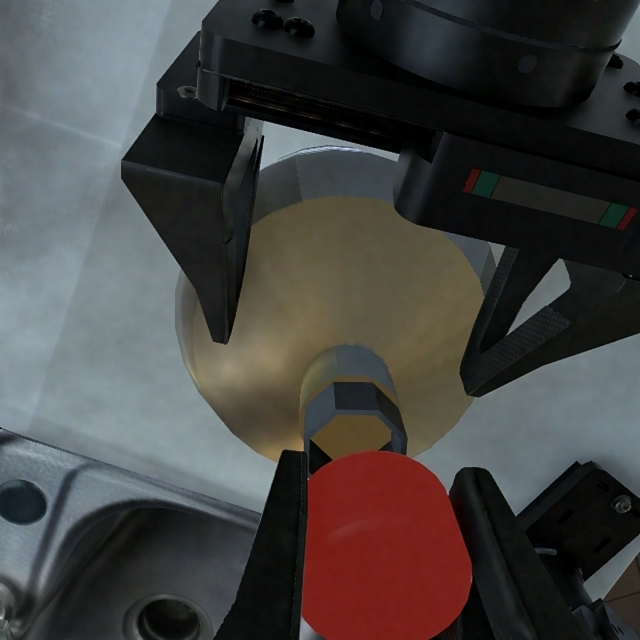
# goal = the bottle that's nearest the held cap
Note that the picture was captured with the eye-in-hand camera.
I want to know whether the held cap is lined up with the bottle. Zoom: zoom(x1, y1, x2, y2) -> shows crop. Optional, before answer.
zoom(180, 320, 500, 640)
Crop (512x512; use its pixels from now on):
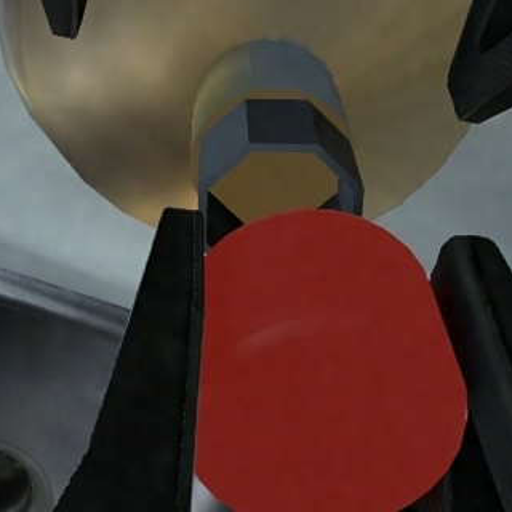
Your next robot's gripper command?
Tilt the held cap's tail end 4 deg to the near side, pivoting on its leading end. Move the held cap 1.8 mm left. Then guide it straight on.
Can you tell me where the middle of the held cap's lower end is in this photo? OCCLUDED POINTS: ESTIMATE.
(305, 307)
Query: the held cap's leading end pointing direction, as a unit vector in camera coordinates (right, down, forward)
[-0.02, -0.37, 0.93]
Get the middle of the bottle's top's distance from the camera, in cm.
14.2 cm
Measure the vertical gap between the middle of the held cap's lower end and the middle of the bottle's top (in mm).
21.4
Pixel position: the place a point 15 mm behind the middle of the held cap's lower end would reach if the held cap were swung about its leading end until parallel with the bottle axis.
(317, 390)
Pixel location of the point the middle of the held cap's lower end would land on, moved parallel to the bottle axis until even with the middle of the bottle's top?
(291, 217)
